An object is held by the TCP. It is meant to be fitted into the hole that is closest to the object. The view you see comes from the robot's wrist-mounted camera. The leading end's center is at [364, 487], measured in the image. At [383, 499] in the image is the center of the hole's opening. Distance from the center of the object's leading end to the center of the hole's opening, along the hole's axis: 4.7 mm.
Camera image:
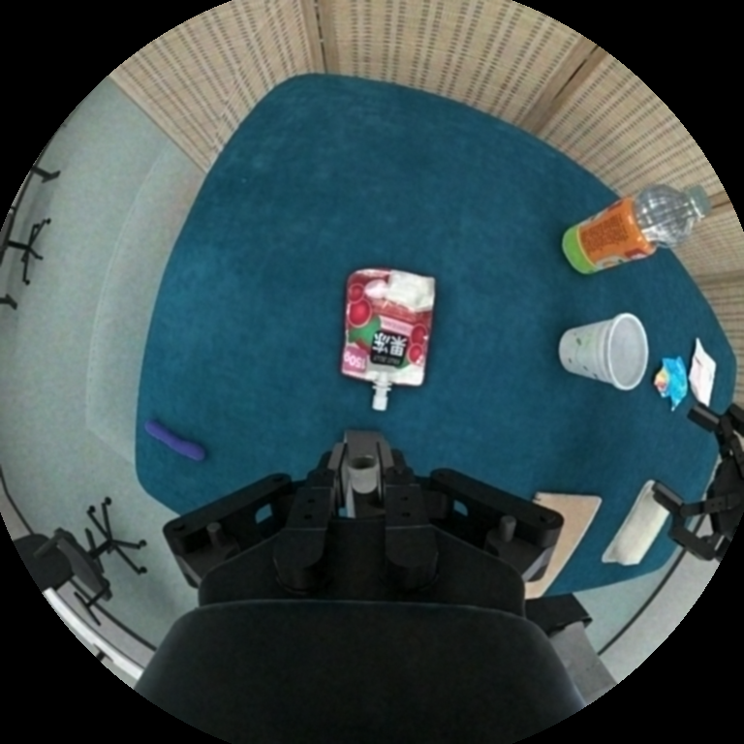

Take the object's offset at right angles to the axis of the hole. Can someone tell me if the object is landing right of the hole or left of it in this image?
It's landing left of it.
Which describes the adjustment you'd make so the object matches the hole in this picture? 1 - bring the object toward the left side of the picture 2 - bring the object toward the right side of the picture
2
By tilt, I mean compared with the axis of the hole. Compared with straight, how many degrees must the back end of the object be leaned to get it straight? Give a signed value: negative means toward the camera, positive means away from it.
+6°
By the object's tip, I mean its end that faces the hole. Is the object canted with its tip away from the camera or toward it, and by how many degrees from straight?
Tip away from the camera, 6°
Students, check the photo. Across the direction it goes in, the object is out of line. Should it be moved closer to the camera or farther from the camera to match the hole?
Closer
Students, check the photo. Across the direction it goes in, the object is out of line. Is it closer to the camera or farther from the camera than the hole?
Farther
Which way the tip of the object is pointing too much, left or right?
It points too much to the right.
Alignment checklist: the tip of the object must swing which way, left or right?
left
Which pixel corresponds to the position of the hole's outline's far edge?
[383, 490]
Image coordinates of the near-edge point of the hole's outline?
[382, 509]
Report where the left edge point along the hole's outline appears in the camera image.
[364, 497]
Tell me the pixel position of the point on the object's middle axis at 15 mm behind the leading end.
[362, 465]
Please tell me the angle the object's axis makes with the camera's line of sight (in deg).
56°
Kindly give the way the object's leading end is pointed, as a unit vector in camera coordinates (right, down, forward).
[0.06, 0.98, 0.17]
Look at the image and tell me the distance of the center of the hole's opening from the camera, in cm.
16.2 cm
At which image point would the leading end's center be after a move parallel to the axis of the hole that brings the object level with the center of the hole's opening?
[364, 494]
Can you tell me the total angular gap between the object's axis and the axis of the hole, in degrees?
10°
